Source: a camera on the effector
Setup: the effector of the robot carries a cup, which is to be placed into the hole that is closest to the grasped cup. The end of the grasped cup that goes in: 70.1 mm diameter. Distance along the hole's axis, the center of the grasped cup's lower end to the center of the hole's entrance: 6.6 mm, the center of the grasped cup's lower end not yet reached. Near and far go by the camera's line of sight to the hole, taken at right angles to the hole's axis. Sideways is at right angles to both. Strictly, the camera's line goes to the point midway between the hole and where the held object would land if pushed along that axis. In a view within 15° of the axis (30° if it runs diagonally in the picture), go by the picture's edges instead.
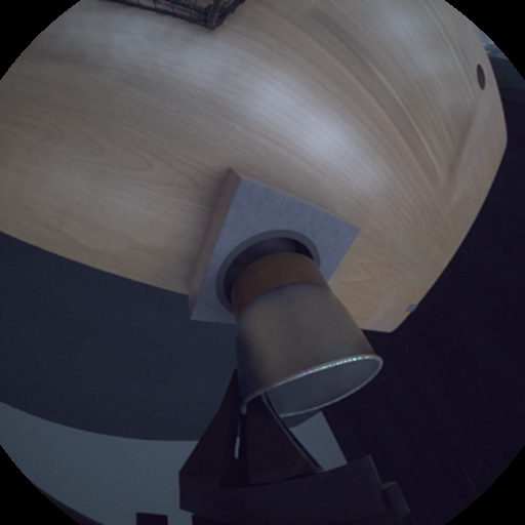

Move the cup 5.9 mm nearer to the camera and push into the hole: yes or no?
No. Swing the cup's back end 7° to the right, pivoting on its leading end. Then make that move, and guide it straight in.
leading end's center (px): [277, 290]
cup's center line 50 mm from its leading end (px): [297, 347]
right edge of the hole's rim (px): [313, 256]
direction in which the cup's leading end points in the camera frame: [-0.19, -0.60, 0.78]
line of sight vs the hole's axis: 44°
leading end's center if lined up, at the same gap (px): [274, 285]
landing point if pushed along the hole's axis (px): [274, 284]
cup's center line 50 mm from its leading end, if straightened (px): [307, 343]
